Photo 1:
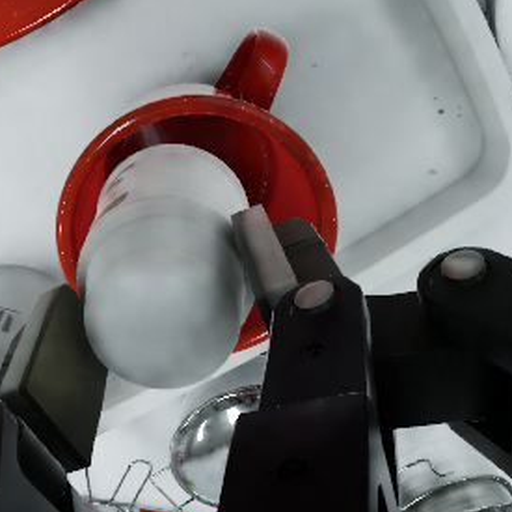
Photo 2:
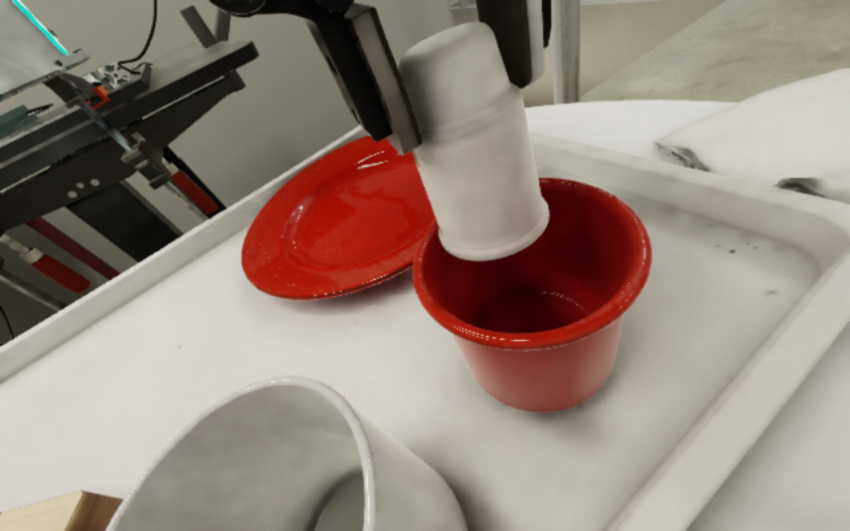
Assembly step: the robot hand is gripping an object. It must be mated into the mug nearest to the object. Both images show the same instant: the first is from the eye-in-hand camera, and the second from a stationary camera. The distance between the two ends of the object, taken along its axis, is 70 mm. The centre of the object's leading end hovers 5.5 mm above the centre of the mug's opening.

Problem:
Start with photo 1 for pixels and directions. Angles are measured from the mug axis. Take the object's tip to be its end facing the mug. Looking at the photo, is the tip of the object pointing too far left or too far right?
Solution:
It's pointing too far right.
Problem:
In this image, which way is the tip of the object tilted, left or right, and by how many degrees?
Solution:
Right, 2 degrees
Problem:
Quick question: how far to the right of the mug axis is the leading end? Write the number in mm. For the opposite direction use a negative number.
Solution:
-7.3
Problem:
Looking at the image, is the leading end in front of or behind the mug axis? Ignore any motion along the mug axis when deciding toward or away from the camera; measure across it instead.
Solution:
in front
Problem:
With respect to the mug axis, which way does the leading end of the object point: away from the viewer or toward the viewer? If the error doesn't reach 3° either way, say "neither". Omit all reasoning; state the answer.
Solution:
away
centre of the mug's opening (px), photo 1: [198, 242]
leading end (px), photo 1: [173, 218]
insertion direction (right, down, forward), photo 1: [0.01, -0.43, 0.90]
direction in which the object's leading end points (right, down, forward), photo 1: [0.04, -0.37, 0.93]
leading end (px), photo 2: [492, 224]
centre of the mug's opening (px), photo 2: [518, 244]
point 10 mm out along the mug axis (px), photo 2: [515, 226]
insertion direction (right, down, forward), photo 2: [0.31, 0.66, 0.68]
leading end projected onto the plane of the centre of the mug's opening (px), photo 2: [494, 233]
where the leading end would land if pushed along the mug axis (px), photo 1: [173, 211]
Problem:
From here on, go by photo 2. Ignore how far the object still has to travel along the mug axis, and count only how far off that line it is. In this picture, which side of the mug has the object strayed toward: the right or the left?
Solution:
It has strayed toward the left.
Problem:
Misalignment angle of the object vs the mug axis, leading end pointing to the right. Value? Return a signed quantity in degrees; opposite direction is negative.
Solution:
2
